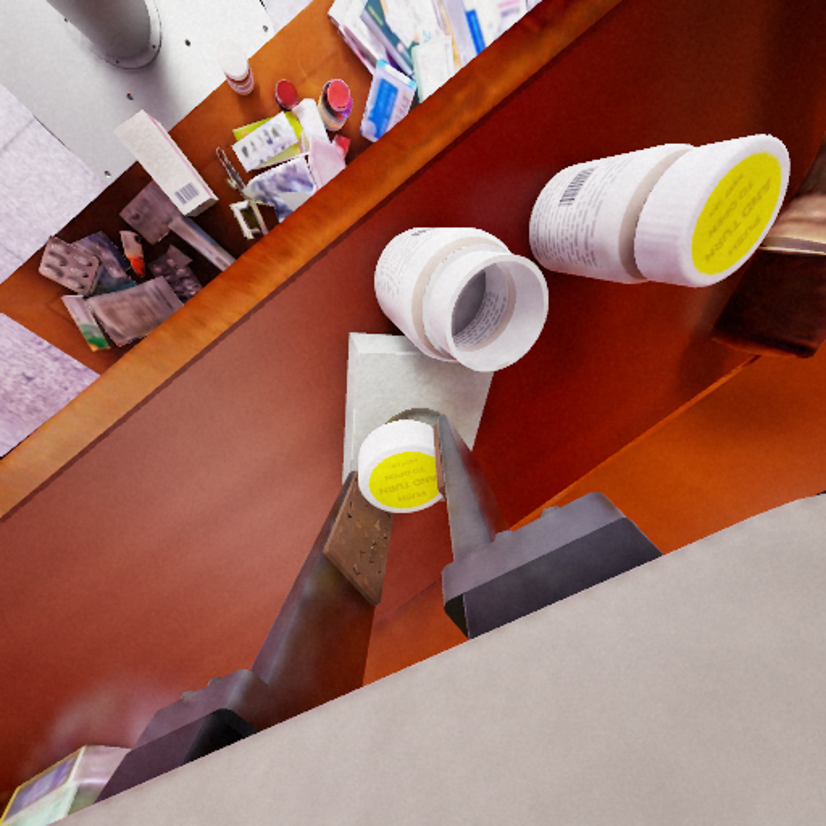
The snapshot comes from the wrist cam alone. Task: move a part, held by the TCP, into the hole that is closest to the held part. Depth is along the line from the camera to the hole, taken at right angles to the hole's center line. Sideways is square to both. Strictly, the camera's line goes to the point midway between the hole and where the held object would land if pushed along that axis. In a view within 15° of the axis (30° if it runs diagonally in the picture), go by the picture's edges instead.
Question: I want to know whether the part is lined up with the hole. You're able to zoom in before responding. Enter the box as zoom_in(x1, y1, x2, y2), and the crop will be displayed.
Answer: zoom_in(270, 330, 480, 540)
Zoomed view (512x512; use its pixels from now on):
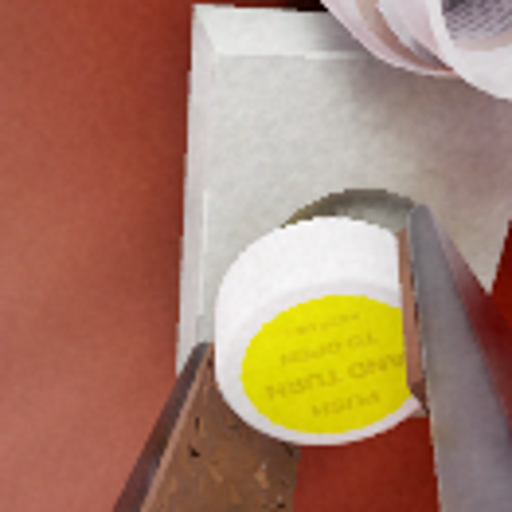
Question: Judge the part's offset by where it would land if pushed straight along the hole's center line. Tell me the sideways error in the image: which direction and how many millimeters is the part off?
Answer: Left, 6.9 mm
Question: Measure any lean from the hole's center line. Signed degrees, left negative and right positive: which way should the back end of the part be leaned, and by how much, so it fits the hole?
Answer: +10°
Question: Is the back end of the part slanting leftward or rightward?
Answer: It slants leftward.
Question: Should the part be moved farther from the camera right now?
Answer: Yes
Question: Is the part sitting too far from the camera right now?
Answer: No
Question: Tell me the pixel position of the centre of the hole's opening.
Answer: (350, 275)
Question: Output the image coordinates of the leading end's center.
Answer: (324, 307)
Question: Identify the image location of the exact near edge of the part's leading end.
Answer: (284, 226)
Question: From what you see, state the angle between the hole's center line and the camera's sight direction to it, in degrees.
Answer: 40°
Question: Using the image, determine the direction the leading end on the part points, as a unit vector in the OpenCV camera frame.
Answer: [-0.13, -0.53, 0.84]
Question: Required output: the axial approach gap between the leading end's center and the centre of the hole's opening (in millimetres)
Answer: 17.4 mm
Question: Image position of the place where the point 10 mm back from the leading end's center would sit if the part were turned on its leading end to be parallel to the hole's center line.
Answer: (341, 344)
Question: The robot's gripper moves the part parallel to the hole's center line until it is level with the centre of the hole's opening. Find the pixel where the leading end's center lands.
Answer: (300, 253)
